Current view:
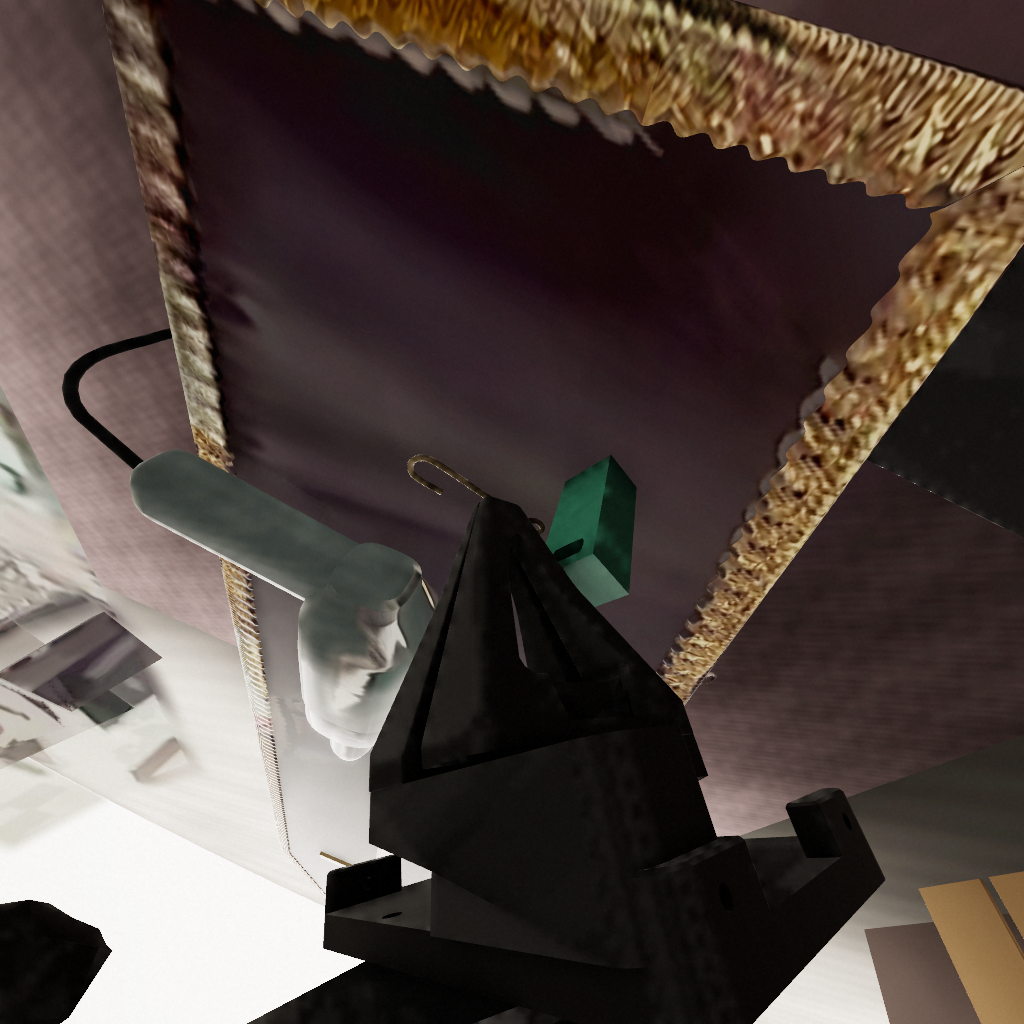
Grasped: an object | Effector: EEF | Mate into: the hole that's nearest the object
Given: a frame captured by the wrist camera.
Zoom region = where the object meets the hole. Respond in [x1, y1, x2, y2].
[520, 500, 620, 600]
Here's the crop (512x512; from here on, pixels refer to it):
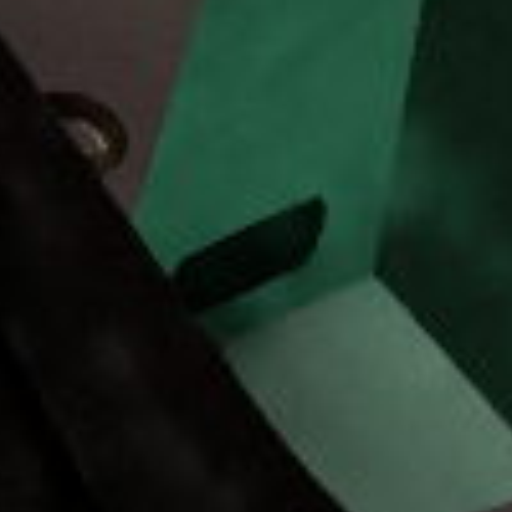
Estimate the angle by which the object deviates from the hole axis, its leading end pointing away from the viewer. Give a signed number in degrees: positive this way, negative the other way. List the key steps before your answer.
If it were straight, the object would be seen about 68° from end-on
It's seen about 65° from end-on
Its back end leans 68 - 65 = 3° toward the viewer, so its leading end points away from the viewer
=> 3
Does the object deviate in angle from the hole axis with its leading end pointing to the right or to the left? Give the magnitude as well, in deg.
14° right
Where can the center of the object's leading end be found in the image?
(114, 168)
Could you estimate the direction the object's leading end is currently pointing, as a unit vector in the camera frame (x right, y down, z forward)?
[0.80, 0.50, 0.35]
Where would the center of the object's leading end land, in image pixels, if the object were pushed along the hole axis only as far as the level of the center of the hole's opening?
(210, 273)
